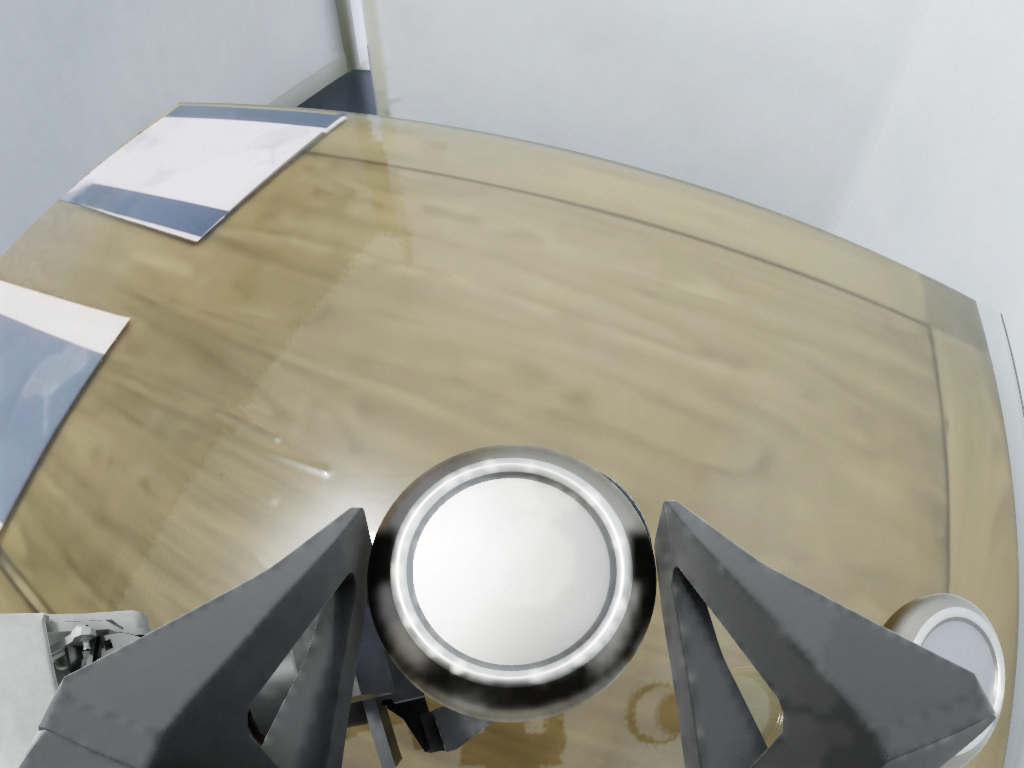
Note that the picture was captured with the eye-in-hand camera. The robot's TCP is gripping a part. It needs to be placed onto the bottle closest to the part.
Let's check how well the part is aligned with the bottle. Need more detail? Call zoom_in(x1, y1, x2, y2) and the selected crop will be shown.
zoom_in(210, 188, 790, 768)
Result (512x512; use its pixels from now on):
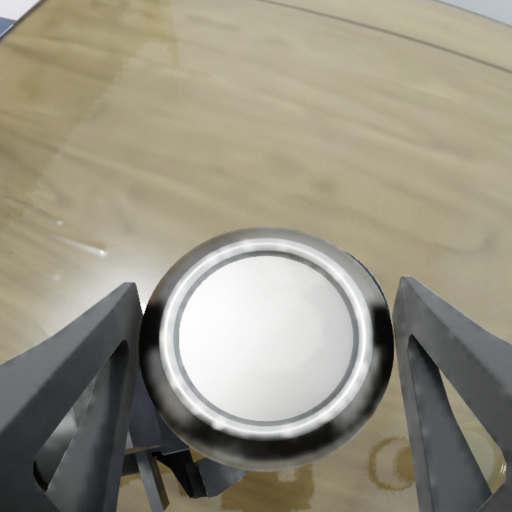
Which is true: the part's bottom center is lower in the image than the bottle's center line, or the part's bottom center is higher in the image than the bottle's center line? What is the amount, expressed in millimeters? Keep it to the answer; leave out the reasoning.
14.9 mm lower
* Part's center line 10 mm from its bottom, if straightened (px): [266, 337]
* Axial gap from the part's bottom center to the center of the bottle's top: 26.1 mm
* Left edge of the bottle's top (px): [205, 319]
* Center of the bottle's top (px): [300, 320]
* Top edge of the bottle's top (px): [297, 236]
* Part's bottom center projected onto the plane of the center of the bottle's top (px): [266, 366]
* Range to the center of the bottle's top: 15.1 cm
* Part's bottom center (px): [266, 346]
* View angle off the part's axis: 13°
